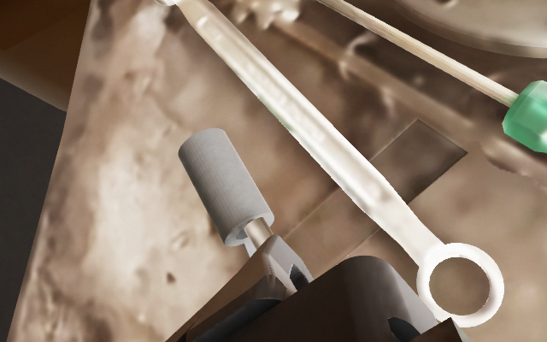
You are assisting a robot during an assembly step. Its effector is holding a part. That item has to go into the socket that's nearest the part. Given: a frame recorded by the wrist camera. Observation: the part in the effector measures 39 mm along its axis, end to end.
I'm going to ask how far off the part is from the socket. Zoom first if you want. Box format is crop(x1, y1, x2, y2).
crop(190, 160, 290, 260)
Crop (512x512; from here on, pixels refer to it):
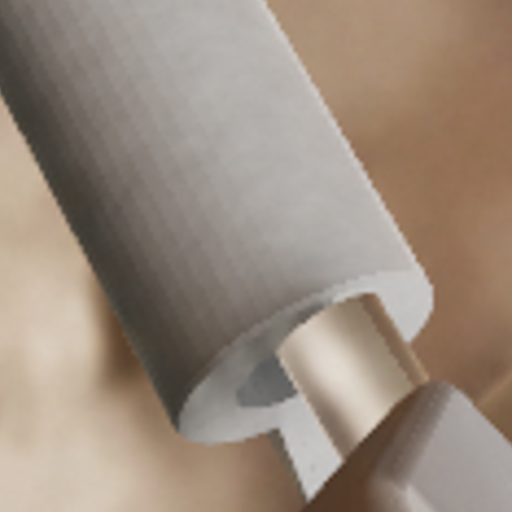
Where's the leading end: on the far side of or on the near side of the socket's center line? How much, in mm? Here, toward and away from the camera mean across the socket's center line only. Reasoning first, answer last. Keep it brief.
Leading end at [327, 326], socket at [307, 363]
Gap along the axis ≈ 2.8 mm
Pushed straight in, it lands at [308, 292]
Its miss has a component of 61.7 px to the near side
Scale that way ≈ 4.89 px/mm
Offset = 61.7 / 4.89 = 12.6 mm
Answer: 12.6 mm to the near side
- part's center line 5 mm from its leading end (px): [365, 388]
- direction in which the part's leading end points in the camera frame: [-0.51, -0.79, 0.34]
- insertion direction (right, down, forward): [-0.48, -0.78, 0.40]
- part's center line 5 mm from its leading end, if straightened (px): [362, 388]
